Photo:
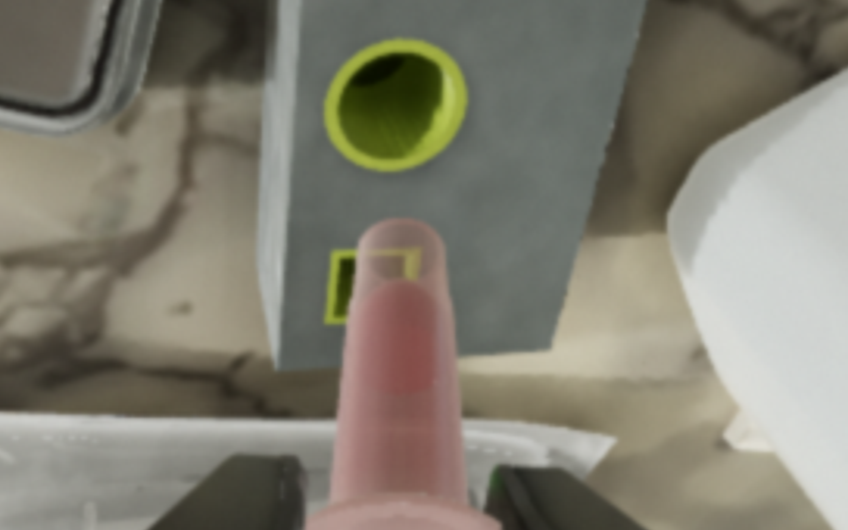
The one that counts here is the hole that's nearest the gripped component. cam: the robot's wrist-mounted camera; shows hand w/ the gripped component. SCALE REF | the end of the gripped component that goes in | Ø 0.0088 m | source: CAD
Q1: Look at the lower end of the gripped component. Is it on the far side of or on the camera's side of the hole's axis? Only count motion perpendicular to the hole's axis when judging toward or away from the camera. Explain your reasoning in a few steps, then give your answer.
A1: Leading end at (401, 253), hole at (396, 107)
Gap along the axis ≈ 19.9 mm
Pushed straight in, it lands at (357, 144)
Its miss has a component of 17.6 px away from the camera
Scale that way ≈ 8.18 px/mm
Offset = 17.6 / 8.18 = 2.2 mm
Answer: Far side
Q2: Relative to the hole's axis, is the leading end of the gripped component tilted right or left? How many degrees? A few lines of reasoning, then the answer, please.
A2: Leading end at (401, 253)
20 mm back along its center line: (399, 426)
If it were straight, that would be at (466, 416)
The difference has a component of 64.4 px left
At about 14.05 px/mm, that's 64.4 / 14.05 = 4.6 mm
Its tail end leans asin(4.6 / 20) = 13° that way, so its leading end points right
Answer: 13° right
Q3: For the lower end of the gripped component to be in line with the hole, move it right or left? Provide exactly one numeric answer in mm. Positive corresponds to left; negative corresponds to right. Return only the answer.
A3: -5.4
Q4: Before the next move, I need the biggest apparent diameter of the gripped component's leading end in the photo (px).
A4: 88
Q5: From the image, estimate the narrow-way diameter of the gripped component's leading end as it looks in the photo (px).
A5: 69
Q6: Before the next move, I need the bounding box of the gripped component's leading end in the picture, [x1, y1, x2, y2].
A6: [357, 217, 445, 287]
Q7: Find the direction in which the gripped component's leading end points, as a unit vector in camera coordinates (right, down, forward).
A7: [-0.02, -0.58, 0.81]
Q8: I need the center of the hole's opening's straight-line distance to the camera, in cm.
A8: 9.6 cm
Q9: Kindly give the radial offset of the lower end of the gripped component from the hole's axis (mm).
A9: 5.8
